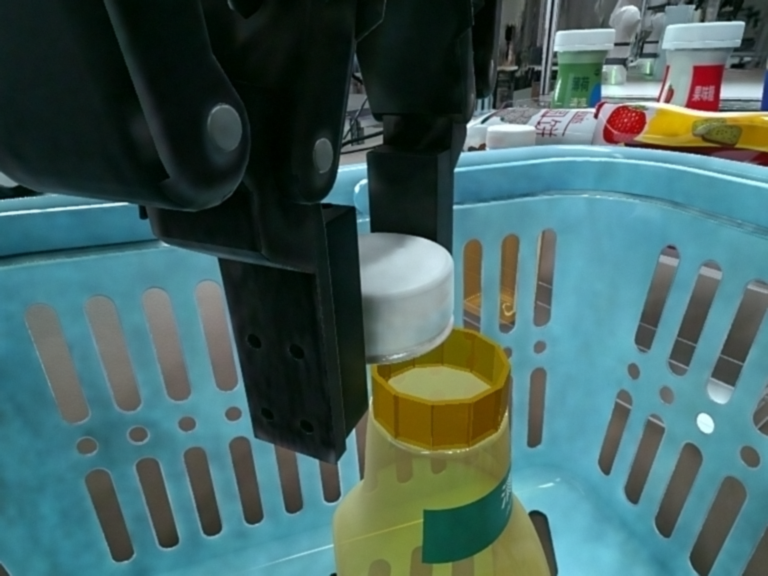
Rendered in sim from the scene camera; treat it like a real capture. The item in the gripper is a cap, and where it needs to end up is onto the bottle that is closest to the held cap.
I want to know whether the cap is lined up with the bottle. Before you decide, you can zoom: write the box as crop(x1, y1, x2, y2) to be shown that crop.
crop(150, 120, 560, 530)
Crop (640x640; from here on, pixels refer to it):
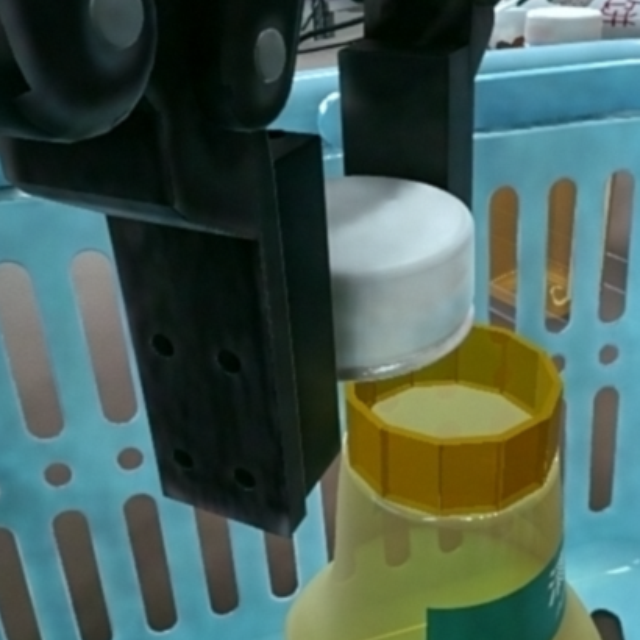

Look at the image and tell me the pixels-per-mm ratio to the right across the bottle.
6.6

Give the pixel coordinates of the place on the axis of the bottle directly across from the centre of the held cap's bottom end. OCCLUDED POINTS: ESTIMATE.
(451, 346)

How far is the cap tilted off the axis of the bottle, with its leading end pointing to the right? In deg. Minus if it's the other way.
0

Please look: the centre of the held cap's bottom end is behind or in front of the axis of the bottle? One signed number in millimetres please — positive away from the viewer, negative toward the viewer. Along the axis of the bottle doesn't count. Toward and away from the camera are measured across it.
10.0

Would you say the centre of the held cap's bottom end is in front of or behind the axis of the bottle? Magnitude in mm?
10.0 mm behind

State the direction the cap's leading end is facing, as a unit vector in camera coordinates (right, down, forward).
[0.04, 0.90, 0.44]

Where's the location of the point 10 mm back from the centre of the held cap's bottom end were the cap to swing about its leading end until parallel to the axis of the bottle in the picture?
(349, 257)

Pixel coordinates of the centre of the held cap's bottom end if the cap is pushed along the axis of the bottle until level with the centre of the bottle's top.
(352, 340)

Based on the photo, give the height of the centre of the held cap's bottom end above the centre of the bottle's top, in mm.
5.0

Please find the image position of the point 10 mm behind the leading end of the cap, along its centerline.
(348, 257)

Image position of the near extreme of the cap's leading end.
(344, 384)

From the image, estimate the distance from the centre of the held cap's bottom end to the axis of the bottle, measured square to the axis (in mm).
18.3
